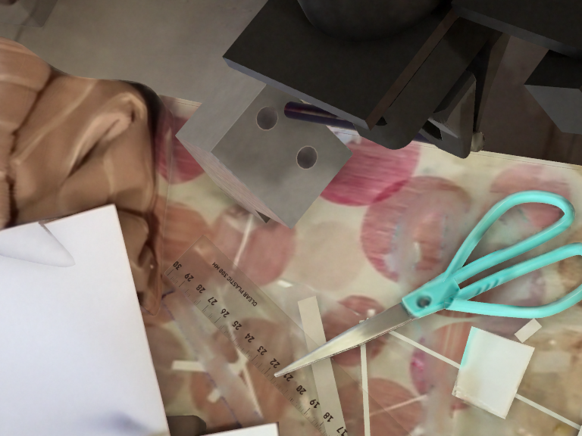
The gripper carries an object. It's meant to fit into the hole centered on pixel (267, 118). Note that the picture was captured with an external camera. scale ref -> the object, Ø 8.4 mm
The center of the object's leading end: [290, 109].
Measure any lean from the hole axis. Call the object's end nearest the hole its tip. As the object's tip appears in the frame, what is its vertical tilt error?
Tip tilted down
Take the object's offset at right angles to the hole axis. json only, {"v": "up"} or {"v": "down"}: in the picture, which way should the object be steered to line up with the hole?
{"v": "down"}
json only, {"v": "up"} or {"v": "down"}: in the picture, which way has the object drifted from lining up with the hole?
{"v": "up"}
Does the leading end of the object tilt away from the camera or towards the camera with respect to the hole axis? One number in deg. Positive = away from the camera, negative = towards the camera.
-3
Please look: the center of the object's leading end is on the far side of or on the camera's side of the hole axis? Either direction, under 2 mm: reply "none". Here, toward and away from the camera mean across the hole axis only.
Far side
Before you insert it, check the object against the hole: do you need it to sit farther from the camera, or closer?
Closer
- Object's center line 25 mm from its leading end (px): [320, 114]
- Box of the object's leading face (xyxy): [283, 101, 298, 118]
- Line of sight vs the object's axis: 33°
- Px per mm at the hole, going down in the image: 2.1
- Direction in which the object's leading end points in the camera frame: [-0.54, -0.16, 0.83]
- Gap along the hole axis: 4.8 mm
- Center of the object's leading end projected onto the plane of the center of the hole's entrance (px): [286, 108]
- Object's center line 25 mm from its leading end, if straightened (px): [315, 119]
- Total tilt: 7°
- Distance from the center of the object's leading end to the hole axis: 10.9 mm
